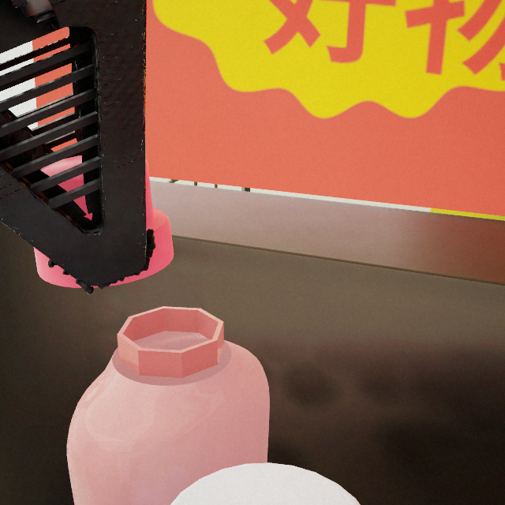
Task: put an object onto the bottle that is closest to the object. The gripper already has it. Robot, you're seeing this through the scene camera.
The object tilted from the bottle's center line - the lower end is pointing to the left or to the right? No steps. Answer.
Right

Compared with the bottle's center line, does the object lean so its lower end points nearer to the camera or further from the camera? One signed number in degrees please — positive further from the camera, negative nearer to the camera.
0

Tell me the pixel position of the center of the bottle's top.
[171, 327]

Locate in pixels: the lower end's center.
[106, 260]

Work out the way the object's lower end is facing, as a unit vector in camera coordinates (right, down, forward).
[0.05, 0.93, 0.36]
